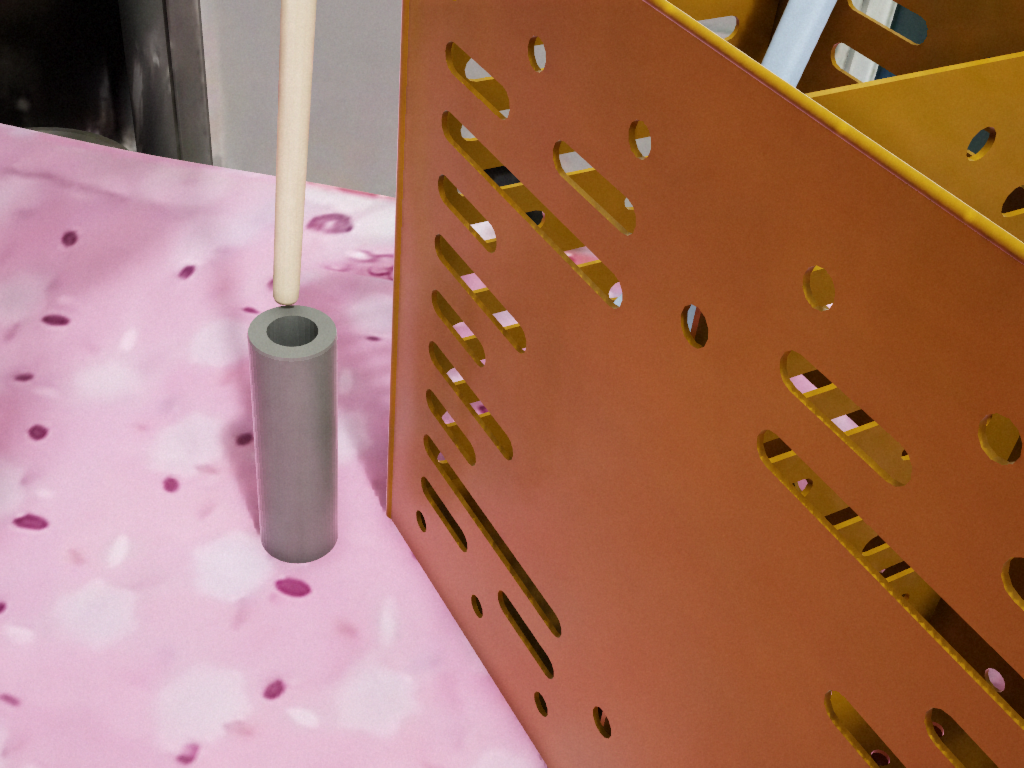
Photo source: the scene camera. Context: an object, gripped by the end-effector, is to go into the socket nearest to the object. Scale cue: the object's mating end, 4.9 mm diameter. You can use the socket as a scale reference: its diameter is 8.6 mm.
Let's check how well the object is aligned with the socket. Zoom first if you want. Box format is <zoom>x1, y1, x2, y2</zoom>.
<zoom>210, 160, 460, 410</zoom>
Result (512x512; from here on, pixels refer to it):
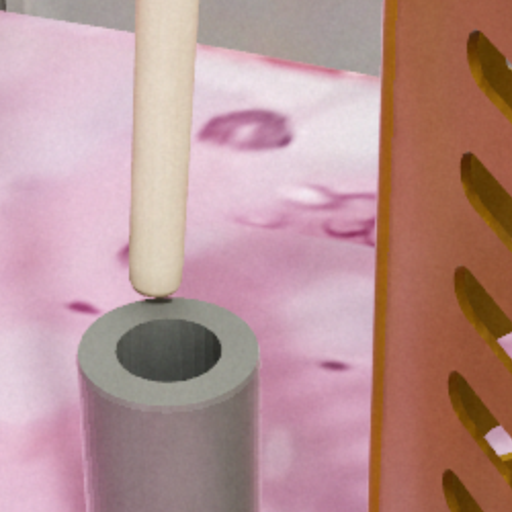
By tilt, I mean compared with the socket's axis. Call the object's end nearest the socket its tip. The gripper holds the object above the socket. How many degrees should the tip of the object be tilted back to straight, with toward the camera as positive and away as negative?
-6°
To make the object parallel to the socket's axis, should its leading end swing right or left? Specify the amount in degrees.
4° right
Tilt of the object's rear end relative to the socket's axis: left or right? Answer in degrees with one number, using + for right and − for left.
4
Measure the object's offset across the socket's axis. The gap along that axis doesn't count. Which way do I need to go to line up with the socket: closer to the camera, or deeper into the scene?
Closer to the camera.
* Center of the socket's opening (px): (168, 350)
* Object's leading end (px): (154, 289)
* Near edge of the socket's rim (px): (170, 382)
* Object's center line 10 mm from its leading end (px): (159, 185)
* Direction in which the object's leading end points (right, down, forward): [-0.14, 0.83, 0.54]
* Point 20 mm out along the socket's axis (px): (161, 146)
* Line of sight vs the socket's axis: 53°
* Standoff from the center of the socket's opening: 0.5 mm
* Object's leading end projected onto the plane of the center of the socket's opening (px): (155, 294)
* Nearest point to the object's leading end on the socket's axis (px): (168, 345)
